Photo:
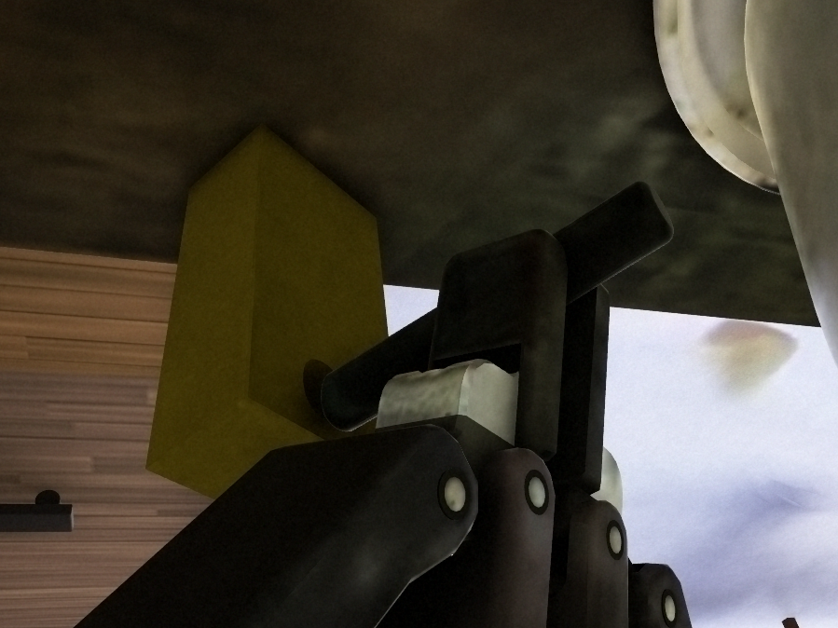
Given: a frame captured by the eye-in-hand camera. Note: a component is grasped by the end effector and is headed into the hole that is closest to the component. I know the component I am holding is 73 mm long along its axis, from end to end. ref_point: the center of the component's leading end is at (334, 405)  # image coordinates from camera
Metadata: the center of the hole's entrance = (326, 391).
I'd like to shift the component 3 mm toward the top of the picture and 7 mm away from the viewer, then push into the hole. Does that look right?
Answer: Not yet. Tilt the component's rear end 2° away from the viewer, pivoting on its leading end. Then make that move, and push it straight in.
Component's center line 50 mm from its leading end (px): (543, 278)
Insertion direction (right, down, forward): [-0.76, 0.50, 0.41]
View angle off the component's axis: 56°
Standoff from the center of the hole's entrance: 4 mm
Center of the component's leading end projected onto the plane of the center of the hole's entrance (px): (320, 414)
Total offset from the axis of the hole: 7 mm
